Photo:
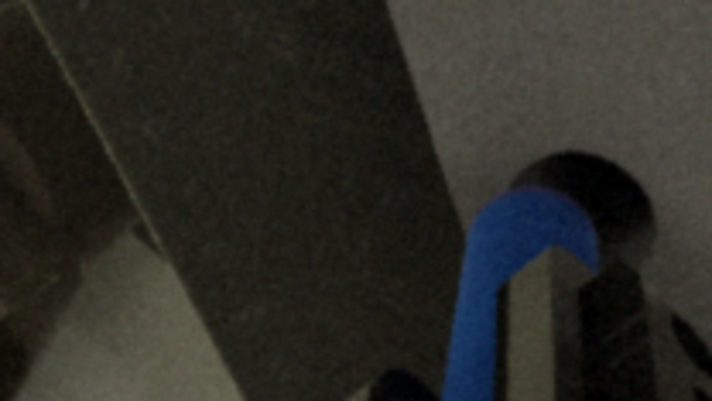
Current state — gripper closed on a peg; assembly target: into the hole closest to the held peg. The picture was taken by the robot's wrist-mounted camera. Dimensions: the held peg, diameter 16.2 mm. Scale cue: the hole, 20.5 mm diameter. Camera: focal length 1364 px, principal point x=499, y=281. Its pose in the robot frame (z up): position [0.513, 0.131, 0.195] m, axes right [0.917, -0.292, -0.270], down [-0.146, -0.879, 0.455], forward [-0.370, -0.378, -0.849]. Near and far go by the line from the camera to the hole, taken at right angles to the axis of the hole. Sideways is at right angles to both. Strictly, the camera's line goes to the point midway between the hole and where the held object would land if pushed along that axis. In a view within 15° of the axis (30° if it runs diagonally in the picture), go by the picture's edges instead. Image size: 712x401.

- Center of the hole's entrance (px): x=578, y=224
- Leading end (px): x=532, y=243
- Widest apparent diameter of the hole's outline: 157 px
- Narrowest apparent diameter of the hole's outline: 138 px
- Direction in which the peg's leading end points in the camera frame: [0.05, -0.48, 0.87]
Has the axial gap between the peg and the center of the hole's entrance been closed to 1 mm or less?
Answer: No
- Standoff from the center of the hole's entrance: 10.3 mm
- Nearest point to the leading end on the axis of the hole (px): x=559, y=260
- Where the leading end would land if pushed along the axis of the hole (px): x=552, y=209
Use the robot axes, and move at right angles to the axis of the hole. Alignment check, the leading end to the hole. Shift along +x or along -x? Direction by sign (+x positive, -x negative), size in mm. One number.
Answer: 2.8
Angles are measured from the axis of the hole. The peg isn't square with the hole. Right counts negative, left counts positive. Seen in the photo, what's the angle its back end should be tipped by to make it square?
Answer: 12.1°
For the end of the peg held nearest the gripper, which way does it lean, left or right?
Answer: right
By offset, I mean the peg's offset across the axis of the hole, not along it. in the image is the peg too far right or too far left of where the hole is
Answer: too far left
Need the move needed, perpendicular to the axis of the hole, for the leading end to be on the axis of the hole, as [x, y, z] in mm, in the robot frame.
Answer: [2.8, -2.8, 0.0]
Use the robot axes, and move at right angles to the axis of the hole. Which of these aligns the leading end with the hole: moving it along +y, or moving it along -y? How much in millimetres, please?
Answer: 2.8 mm -y
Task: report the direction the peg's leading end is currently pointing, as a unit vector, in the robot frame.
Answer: [-0.21, 0.08, -0.97]
